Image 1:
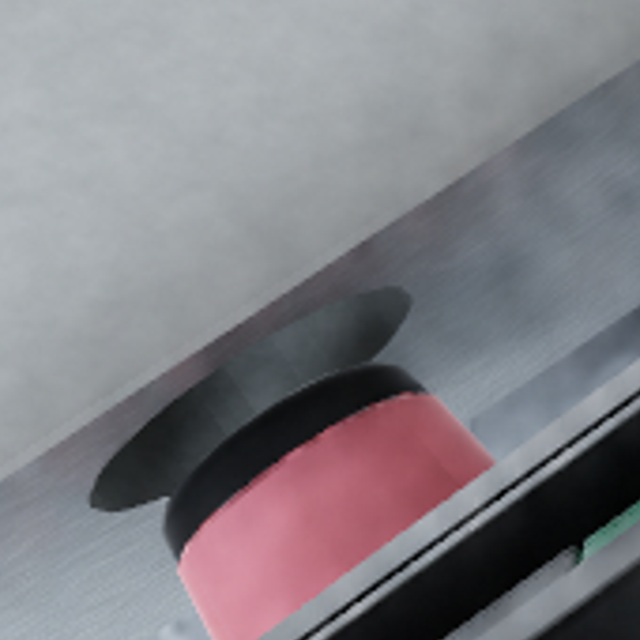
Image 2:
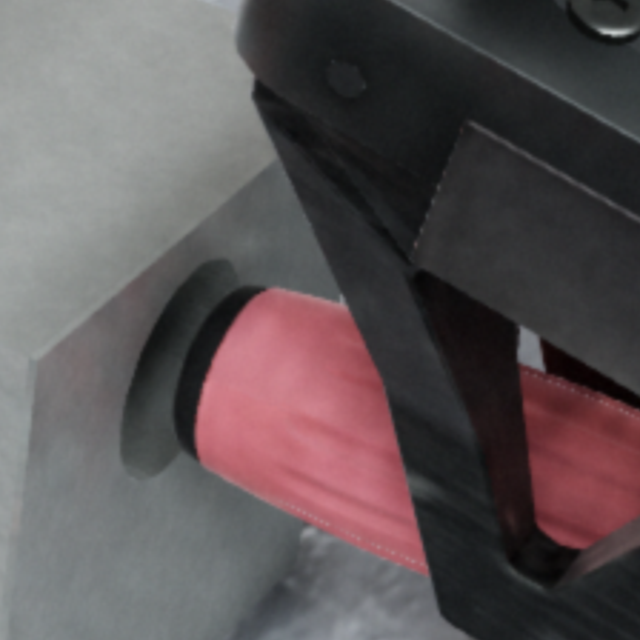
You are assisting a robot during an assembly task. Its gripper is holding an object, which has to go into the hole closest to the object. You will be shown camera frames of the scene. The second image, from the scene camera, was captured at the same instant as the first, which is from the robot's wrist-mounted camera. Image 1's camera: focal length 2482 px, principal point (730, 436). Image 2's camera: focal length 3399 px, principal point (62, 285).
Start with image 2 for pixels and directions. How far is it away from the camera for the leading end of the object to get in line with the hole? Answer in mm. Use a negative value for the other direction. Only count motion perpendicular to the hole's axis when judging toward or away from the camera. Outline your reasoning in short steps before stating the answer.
Image 2: leading end at (203, 363), hole at (181, 370)
Image 1: leading end at (268, 428), hole at (254, 401)
Let g be the gap along the axis, d the offset away from image 2's camera, and s the offset downward in image 2
s ≈ -1.5 mm
In image 2 it looks 1.8 mm out along the axis: 0.94 g + 0.35 d = 1.8
In image 1 it looks -0.2 mm across the axis (right is positive): 0.8 d - 0.6 s = -0.2
Solving: g = 2.4 mm, d = -1.4 mm
Answer: 1.4
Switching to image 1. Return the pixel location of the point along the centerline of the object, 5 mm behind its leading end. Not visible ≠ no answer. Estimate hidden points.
(314, 492)
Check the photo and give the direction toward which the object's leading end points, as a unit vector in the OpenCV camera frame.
[-0.59, -0.80, 0.12]
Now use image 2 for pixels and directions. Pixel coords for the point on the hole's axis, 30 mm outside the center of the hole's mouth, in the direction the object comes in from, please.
(446, 480)
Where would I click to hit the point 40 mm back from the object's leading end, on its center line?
(567, 506)
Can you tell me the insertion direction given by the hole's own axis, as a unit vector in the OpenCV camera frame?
[-0.85, -0.35, 0.39]
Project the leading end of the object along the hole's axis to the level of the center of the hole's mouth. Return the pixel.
(182, 354)
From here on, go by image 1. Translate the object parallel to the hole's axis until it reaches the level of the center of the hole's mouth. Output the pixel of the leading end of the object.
(247, 396)
